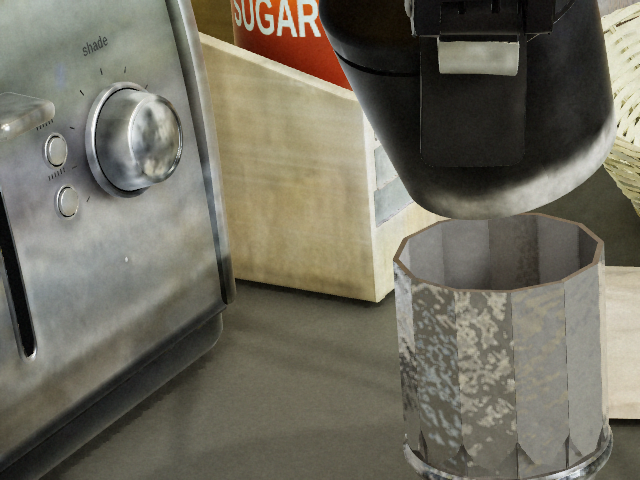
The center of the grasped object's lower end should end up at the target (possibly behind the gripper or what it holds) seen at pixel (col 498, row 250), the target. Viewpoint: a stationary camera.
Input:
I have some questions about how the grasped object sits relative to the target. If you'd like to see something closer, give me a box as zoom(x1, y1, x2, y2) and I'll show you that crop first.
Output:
zoom(280, 30, 640, 390)
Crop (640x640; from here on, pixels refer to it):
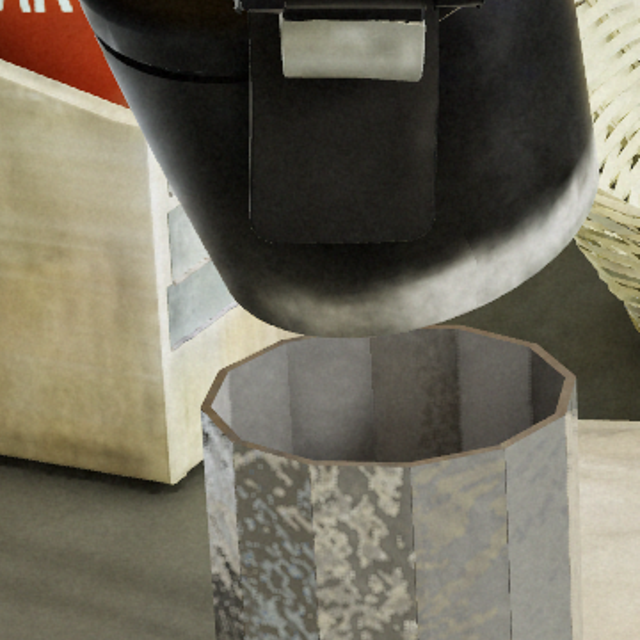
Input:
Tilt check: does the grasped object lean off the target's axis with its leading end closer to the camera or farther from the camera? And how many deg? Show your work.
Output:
If it were straight, the grasped object would be seen about 70° from end-on
It's seen about 57° from end-on
Its top leans 70 - 57 = 13° closer to the camera, so its leading end points farther from the camera
Answer: 13° farther
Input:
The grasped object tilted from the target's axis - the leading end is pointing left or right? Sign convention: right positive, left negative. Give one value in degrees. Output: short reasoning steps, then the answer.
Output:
Leading end at (409, 220)
10 mm back along its center line: (388, 157)
If it were straight, that would be at (406, 146)
The difference has a component of 18.3 px left
At about 7.89 px/mm, that's 18.3 / 7.89 = 2.3 mm
Its top leans asin(2.3 / 10) = 13° that way, so its leading end points right
Answer: 13
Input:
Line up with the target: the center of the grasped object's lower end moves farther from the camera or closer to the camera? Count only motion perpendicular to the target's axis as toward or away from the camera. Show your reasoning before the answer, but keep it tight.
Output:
Leading end at (409, 220), target at (388, 391)
Gap along the axis ≈ 25.3 mm
Pushed straight on, it lands at (417, 401)
Its miss has a component of 10.8 px closer to the camera
Scale that way ≈ 2.98 px/mm
Offset = 10.8 / 2.98 = 3.6 mm
Answer: farther
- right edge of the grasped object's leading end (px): (601, 172)
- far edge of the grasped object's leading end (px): (394, 118)
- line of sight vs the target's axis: 67°
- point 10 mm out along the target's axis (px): (385, 321)
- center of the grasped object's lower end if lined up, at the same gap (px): (380, 211)
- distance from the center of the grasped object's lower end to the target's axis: 5.2 mm
